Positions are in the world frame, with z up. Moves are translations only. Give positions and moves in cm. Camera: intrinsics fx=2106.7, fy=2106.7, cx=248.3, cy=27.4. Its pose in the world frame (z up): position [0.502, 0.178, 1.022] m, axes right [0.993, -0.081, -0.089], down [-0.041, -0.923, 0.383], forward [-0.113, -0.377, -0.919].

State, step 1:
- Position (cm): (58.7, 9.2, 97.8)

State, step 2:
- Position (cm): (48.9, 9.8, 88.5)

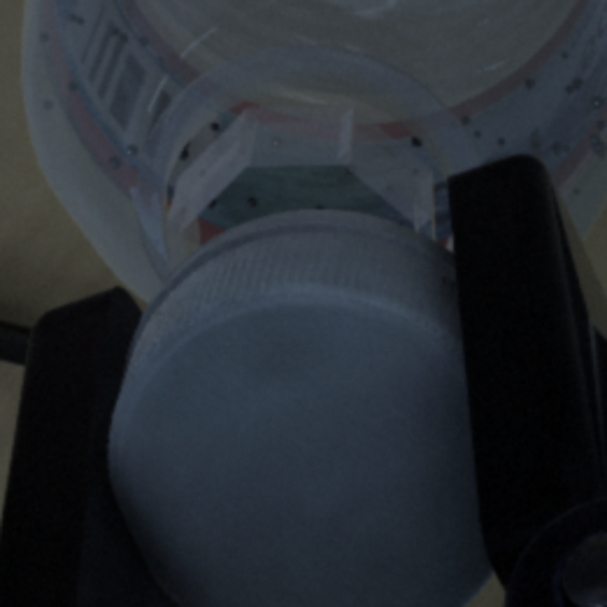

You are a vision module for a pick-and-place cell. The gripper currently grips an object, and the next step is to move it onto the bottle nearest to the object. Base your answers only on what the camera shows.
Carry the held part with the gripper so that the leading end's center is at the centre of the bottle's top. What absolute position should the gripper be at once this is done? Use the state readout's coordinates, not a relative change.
(48.5, 9.4, 85.9)
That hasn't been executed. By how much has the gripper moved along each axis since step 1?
(-9.8, 0.6, -9.3)
